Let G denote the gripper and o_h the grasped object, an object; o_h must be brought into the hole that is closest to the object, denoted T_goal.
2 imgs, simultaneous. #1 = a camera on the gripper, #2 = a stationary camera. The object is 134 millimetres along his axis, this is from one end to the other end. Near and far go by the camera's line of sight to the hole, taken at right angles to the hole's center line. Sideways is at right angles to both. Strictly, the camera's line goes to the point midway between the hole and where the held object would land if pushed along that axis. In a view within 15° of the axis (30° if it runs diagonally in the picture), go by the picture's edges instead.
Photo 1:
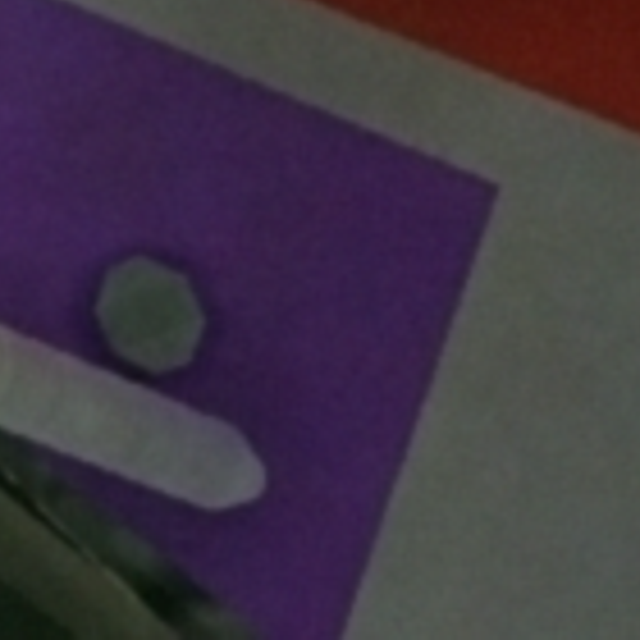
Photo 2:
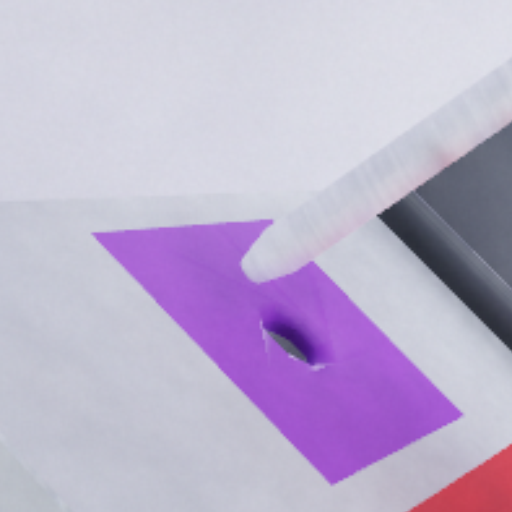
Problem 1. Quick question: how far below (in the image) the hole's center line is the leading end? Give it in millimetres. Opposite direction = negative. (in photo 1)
11
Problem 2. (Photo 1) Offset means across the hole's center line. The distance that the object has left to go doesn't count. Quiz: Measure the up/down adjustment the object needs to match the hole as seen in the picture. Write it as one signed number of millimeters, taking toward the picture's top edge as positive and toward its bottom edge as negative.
+11 mm
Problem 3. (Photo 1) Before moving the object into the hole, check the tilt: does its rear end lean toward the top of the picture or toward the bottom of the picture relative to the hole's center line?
Up
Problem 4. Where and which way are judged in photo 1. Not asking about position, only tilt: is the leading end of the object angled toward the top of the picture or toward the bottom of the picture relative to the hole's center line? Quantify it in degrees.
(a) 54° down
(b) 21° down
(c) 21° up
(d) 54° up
b
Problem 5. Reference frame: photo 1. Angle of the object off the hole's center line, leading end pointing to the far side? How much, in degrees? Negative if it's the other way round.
-3
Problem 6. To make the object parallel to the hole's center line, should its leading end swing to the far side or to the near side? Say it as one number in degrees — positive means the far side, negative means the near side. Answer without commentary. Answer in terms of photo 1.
3
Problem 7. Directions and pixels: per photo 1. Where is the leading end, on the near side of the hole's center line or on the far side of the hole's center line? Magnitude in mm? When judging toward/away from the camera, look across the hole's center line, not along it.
Near side, 3 mm
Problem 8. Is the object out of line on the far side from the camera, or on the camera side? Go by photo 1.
On the camera side, 3 mm.
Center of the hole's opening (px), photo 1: (139, 319)
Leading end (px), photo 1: (245, 477)
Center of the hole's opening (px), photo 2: (297, 333)
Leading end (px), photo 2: (247, 273)
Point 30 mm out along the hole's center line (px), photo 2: (469, 118)
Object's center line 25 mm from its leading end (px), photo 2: (455, 128)
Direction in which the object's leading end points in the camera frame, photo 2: [-0.83, 0.56, 0.07]
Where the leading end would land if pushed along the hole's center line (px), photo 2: (217, 313)
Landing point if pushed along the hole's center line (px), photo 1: (267, 464)
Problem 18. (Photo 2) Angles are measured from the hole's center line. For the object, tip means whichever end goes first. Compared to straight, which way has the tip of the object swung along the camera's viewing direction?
Toward the camera
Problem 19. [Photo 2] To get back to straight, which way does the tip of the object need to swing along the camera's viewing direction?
Away from the camera
